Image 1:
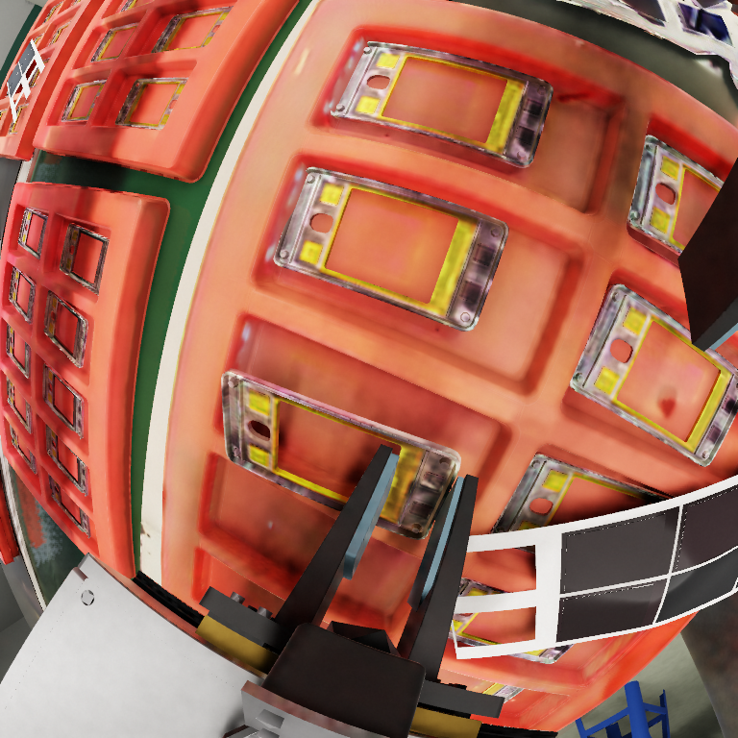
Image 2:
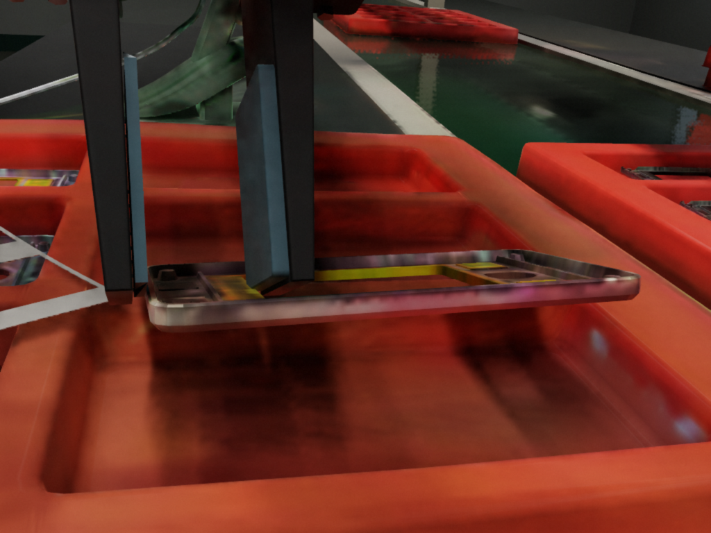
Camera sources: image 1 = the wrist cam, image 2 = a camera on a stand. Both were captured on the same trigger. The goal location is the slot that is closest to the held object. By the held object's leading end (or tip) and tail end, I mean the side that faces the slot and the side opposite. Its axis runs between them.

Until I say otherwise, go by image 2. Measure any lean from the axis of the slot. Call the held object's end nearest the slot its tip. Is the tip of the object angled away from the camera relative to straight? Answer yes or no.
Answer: no
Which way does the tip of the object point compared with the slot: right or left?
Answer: Right
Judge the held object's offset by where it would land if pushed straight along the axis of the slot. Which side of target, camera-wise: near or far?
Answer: Far.
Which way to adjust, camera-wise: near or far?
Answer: Near.
